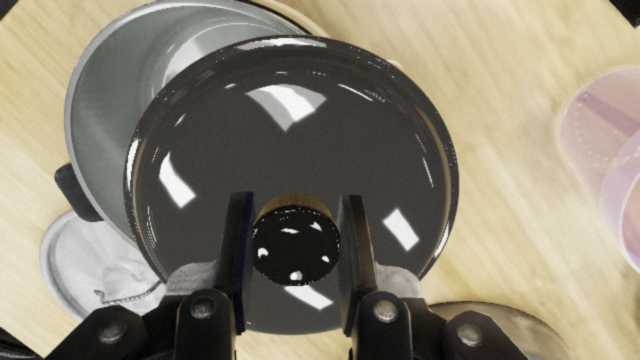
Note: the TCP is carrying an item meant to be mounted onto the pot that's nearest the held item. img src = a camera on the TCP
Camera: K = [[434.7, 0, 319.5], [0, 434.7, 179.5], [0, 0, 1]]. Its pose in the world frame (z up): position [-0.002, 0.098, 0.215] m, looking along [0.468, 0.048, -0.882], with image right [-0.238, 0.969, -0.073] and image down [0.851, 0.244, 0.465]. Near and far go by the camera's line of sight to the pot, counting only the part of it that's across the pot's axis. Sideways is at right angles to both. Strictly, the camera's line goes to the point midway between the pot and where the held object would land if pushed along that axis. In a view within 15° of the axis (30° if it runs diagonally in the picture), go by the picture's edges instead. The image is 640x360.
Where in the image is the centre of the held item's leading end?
(294, 206)
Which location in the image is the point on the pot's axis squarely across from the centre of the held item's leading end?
(204, 183)
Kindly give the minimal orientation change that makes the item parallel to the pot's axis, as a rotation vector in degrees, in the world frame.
[6, 5, 0]
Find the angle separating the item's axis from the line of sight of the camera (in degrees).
28
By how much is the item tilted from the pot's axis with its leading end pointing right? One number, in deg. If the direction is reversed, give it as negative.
-5
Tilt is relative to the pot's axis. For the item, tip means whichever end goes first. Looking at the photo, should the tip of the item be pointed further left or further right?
It should be pointed further right.
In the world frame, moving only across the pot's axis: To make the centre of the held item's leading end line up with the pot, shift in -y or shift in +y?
-y
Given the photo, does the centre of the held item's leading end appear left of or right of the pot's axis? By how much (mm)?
34 mm right
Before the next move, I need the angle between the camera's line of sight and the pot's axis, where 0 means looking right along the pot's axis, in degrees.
31
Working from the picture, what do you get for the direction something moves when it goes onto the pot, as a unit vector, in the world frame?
[0.00, 0.00, -1.00]
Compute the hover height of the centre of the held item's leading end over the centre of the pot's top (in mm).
16
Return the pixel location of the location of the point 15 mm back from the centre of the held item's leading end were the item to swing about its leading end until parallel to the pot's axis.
(289, 229)
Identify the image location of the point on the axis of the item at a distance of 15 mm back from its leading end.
(295, 227)
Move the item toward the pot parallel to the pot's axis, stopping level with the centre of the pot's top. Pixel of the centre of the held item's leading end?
(299, 185)
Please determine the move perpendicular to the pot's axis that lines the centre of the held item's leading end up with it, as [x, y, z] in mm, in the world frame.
[0.0, -34.2, 0.0]
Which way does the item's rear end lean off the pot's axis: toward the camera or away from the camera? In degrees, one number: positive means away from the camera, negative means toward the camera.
-6
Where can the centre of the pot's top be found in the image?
(216, 164)
